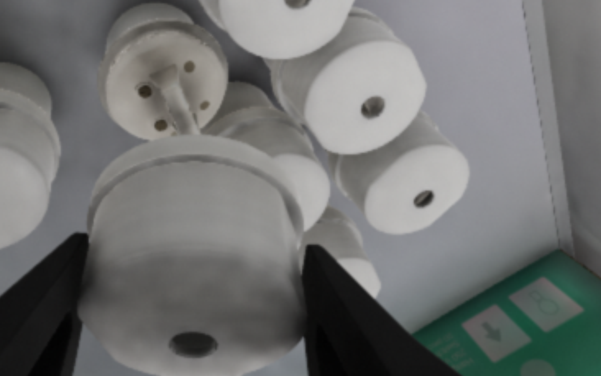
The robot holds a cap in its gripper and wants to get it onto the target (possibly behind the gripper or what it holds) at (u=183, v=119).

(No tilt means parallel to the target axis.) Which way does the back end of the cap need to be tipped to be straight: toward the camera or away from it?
The back end needs to be tipped toward the camera.

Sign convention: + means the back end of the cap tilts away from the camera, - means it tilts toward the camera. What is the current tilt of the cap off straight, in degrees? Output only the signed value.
+3

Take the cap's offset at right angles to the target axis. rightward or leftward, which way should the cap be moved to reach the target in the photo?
rightward

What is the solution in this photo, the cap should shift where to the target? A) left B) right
B

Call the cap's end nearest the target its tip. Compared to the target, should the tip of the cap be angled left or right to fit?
Left.
